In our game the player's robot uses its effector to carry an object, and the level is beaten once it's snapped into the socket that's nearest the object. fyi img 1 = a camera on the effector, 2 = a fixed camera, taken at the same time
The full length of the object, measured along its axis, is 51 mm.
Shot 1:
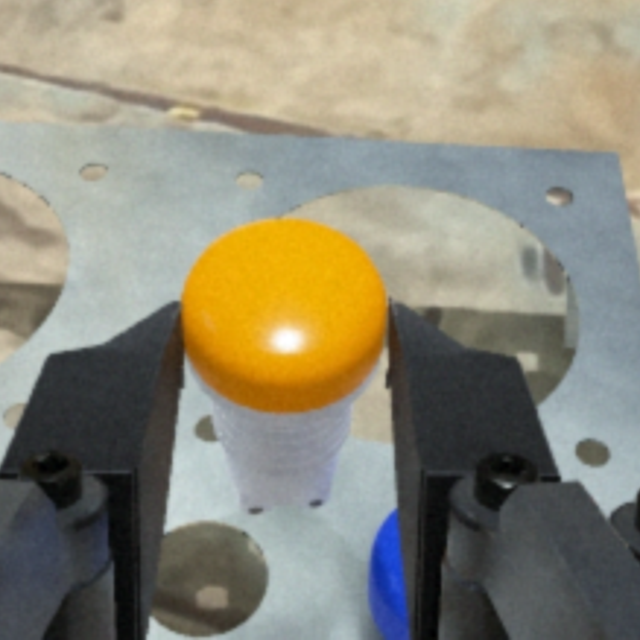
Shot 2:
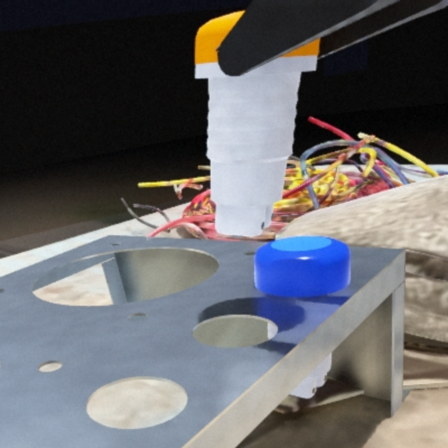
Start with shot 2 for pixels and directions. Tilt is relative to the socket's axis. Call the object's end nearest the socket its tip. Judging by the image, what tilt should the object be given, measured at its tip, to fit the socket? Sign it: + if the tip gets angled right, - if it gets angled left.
6°
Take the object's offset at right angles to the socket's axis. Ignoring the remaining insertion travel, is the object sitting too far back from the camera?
Yes.
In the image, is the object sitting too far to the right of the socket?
Yes
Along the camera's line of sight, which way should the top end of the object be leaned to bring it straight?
Away from the camera
